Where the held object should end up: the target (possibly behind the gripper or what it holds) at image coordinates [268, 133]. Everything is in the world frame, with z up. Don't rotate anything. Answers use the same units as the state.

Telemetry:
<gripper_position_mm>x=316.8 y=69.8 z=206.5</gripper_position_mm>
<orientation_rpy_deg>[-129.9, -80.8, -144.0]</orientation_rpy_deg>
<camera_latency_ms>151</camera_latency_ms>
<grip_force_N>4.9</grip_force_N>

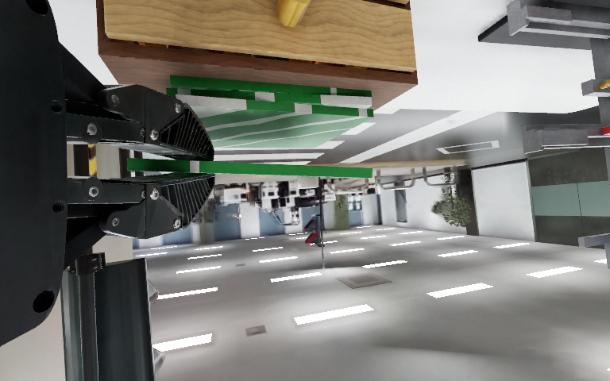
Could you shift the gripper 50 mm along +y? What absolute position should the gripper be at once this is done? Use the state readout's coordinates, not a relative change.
x=316.8 y=119.8 z=206.5
